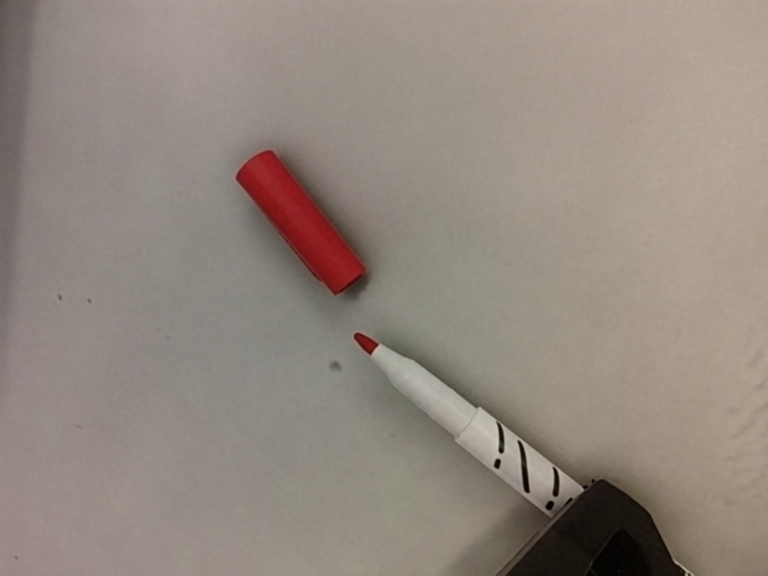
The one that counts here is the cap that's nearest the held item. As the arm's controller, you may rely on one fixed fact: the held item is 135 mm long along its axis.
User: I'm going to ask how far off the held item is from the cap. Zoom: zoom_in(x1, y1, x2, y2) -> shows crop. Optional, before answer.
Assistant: zoom_in(220, 220, 460, 460)
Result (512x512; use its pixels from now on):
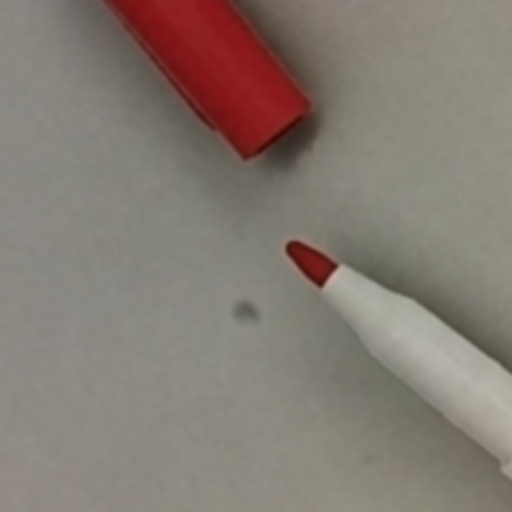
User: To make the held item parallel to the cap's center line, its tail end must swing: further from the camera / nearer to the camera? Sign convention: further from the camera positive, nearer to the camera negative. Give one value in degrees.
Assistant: 8
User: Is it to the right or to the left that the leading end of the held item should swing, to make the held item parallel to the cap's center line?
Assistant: Right
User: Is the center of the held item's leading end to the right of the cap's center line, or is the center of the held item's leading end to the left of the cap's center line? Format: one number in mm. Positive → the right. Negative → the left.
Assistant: -7.6
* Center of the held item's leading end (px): [287, 243]
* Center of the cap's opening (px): [279, 134]
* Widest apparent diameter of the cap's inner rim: 77 px
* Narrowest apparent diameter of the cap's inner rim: 4 px
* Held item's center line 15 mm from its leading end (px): [387, 322]
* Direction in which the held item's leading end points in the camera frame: [-0.78, -0.61, 0.14]
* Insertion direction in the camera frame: [-0.64, -0.77, 0.01]
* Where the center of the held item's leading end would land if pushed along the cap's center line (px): [229, 173]
